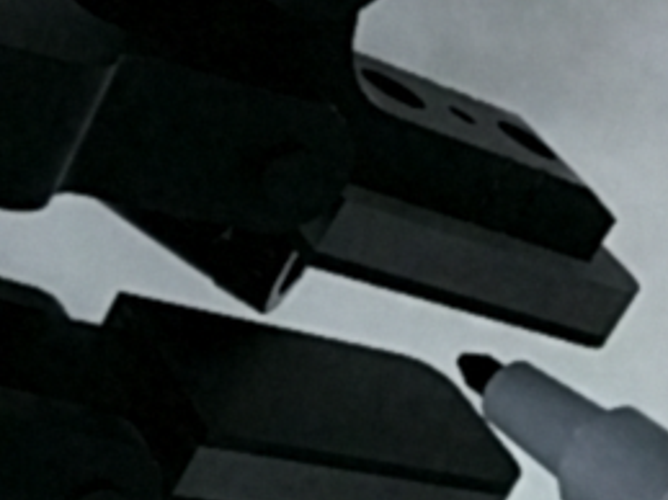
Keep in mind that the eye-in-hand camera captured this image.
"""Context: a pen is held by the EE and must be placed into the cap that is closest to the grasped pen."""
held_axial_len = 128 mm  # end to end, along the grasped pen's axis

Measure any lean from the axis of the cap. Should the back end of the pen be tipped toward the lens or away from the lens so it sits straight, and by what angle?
Away from the lens, 33.3°
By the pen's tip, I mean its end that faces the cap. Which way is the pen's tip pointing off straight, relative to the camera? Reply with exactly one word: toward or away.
away
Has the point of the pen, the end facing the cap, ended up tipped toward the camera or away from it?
Away from it
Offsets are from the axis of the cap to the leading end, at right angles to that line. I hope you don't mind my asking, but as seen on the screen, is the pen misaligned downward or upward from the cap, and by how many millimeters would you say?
Downward, 1.7 mm
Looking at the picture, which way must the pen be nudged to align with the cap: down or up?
Up
